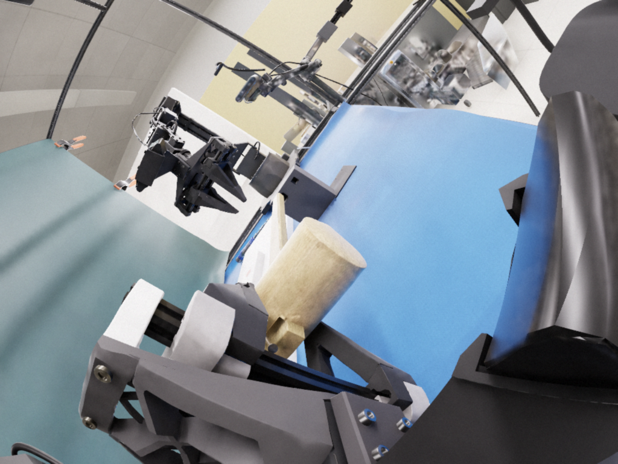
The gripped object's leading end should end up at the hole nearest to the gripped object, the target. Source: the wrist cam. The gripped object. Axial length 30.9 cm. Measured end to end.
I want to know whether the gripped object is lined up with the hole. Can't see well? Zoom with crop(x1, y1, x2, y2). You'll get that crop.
crop(220, 140, 320, 240)
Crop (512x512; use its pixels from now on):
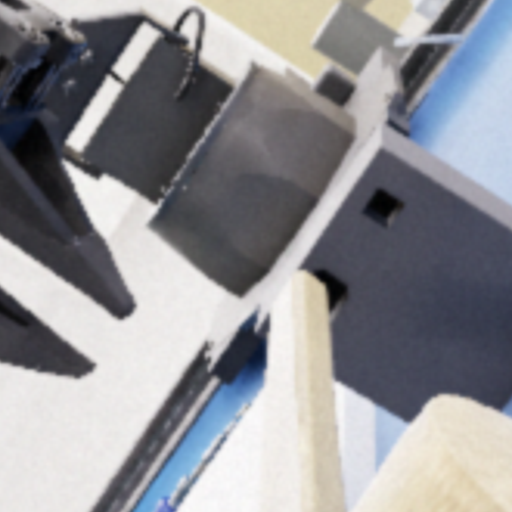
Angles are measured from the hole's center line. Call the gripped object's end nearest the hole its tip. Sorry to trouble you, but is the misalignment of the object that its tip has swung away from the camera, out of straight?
Yes
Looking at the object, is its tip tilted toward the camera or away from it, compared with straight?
away
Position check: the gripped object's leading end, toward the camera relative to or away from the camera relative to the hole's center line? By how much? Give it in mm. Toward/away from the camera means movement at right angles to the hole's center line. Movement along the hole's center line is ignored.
Toward, 8.8 mm
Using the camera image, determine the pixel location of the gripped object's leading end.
[299, 300]
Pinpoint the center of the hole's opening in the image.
[320, 300]
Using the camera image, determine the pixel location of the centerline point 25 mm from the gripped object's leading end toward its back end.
[299, 323]
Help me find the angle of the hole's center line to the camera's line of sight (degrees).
20 deg
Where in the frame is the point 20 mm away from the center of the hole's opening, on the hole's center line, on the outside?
[317, 324]
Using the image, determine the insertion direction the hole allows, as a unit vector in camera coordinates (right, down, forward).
[-0.04, -0.45, 0.89]
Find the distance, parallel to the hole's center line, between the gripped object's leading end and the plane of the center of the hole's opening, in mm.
Hard to tell at this size: roughly 13 to 60 mm. A closer look would settle it.
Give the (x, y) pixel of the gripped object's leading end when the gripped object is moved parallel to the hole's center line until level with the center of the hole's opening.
[304, 271]
